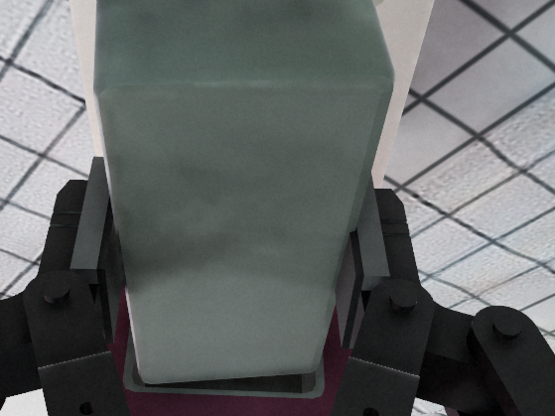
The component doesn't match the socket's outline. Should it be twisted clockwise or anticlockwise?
clockwise

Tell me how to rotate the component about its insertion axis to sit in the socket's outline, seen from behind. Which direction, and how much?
Clockwise, 7 degrees

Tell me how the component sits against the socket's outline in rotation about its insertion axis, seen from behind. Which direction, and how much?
Counterclockwise, 7 degrees

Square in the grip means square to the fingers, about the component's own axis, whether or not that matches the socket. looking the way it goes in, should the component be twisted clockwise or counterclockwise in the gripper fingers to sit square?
clockwise

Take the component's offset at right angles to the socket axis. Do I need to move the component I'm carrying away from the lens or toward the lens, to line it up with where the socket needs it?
I need to move it toward the lens.

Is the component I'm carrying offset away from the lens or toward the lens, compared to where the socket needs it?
It's offset away from the lens.
